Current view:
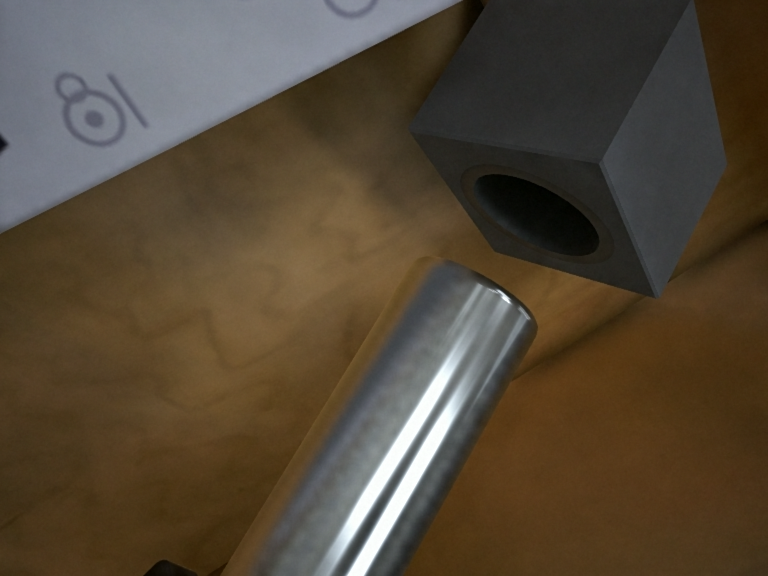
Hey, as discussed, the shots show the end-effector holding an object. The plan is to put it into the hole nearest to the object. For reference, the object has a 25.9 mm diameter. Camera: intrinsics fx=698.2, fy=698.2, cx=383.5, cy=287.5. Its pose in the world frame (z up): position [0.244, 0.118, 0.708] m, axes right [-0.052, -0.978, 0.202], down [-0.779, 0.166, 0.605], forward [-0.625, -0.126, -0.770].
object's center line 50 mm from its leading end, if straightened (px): (334, 540)
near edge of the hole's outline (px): (549, 190)
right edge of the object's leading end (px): (539, 327)
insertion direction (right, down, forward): [0.51, -0.83, 0.21]
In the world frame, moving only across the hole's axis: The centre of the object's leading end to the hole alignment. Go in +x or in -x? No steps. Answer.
-x
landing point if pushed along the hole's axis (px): (528, 203)
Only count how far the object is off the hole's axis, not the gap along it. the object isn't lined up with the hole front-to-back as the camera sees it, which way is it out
forward, toward the camera
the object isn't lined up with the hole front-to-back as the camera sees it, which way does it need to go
back, away from the camera
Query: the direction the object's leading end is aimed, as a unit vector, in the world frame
[0.50, -0.67, -0.55]
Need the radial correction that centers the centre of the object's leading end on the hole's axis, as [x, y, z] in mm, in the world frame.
[-4.0, -2.0, -1.1]
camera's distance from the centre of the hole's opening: 13.9 cm
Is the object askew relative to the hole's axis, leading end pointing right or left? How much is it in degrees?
right, 0.5°
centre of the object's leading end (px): (477, 291)
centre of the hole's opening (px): (534, 216)
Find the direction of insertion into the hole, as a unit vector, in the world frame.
[0.49, -0.66, -0.57]
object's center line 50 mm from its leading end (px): (332, 539)
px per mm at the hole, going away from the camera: 2.1
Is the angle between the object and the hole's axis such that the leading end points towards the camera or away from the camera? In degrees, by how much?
towards, 0.6°
